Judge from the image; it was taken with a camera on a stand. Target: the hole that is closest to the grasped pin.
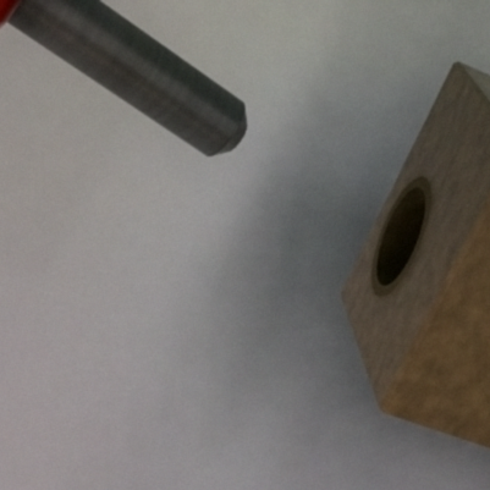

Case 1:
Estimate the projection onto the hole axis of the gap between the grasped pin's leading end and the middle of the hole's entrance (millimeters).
22.5

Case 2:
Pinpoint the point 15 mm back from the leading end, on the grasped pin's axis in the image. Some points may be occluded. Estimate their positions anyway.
(119, 56)

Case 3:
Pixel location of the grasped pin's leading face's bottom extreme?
(219, 163)

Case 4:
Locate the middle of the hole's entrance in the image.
(400, 236)

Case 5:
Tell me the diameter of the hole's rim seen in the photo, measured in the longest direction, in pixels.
104

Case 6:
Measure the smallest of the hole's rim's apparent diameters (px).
33

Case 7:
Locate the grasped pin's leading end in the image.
(236, 136)

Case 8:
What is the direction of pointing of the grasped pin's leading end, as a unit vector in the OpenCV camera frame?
[0.72, 0.46, 0.51]

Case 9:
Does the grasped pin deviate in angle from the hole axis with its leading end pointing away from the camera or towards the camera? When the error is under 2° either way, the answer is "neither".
away

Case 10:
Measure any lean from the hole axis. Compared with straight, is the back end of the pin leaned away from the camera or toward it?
Toward the camera

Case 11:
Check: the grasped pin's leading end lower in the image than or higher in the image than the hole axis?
higher

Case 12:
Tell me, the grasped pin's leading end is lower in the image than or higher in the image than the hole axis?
higher

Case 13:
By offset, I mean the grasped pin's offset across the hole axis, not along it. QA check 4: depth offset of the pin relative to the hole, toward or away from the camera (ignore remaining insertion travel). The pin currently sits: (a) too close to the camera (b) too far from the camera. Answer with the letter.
a

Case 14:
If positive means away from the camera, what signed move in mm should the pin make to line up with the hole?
+3.3 mm

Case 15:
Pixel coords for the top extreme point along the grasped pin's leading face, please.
(253, 110)

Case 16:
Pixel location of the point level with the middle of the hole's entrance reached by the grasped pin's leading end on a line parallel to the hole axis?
(420, 210)
